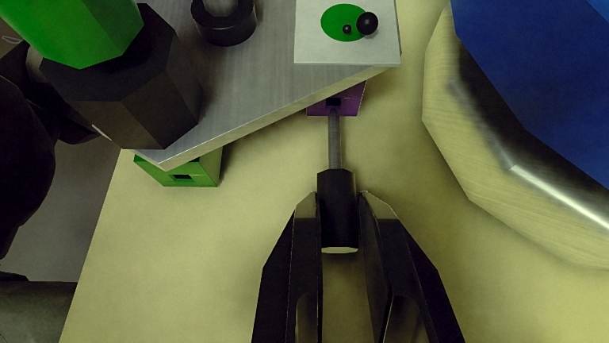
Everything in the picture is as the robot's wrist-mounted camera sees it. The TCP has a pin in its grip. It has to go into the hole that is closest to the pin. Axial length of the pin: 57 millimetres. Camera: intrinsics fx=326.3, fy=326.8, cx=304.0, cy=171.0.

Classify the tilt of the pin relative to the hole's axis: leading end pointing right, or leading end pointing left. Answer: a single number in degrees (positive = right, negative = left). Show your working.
Leading end at [333, 108]
50 mm back along its center line: [336, 230]
If it were straight, that would be at [334, 230]
The difference has a component of 2.0 px right
At about 2.84 px/mm, that's 2.0 / 2.84 = 0.7 mm
Its rear end leans asin(0.7 / 50) = 1° that way, so its leading end points left
Final answer: -1

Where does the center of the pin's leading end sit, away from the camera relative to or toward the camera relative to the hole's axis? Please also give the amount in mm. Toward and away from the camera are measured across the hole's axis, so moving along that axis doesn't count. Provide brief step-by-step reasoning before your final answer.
Leading end at [333, 108], hole at [333, 102]
Gap along the axis ≈ 1.6 mm
Pushed straight in, it lands at [333, 105]
Its miss has a component of 2.7 px away from the camera
Scale that way ≈ 1.38 px/mm
Offset = 2.7 / 1.38 = 2.0 mm
Final answer: away, 2.0 mm

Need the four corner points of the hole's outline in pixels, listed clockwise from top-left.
[326, 98], [341, 98], [340, 107], [325, 107]

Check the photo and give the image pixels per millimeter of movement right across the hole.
2.5

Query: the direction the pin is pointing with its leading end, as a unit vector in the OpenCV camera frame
[0.01, -0.93, 0.38]

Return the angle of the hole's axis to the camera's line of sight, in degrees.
56°

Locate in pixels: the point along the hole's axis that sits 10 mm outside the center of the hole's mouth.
[333, 124]

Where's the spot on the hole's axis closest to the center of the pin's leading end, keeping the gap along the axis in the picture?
[333, 106]
